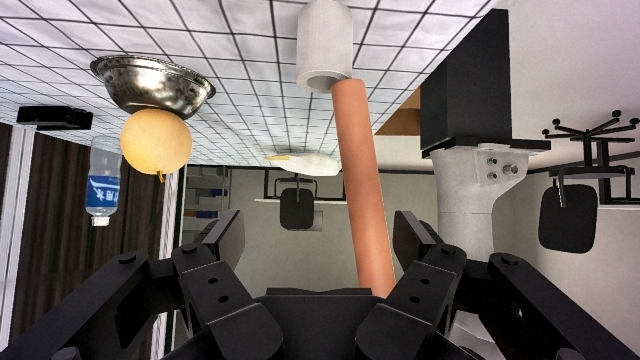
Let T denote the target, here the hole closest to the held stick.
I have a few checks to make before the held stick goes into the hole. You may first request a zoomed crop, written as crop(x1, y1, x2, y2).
crop(210, 10, 410, 210)
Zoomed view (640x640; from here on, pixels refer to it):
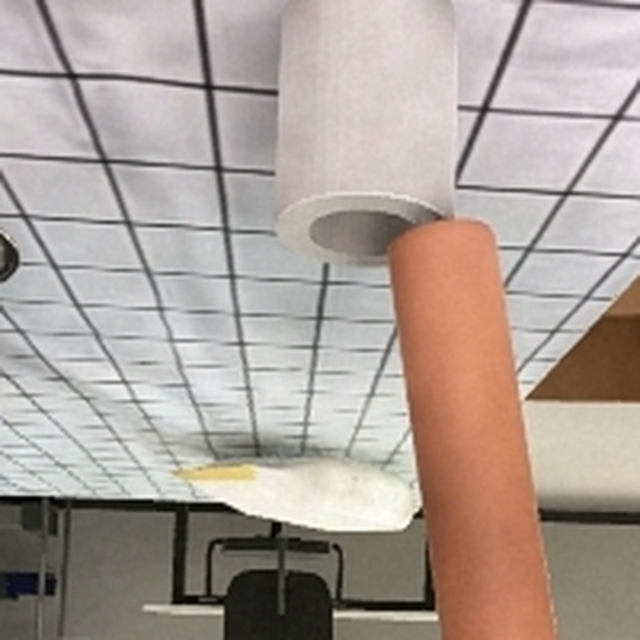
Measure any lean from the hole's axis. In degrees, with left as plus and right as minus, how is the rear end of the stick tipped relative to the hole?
-10°
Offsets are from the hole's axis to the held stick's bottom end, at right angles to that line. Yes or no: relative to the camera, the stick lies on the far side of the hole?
No
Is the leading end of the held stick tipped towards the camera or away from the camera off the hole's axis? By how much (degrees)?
towards, 1°
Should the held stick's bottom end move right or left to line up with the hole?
left
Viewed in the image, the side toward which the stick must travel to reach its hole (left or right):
Left
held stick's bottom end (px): [439, 239]
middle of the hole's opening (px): [363, 234]
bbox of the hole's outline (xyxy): [307, 209, 420, 256]
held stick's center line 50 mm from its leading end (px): [472, 446]
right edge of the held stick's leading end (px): [493, 230]
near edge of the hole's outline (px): [362, 209]
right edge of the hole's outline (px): [420, 234]
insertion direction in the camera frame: [0.03, -1.00, 0.09]
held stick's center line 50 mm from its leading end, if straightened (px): [435, 448]
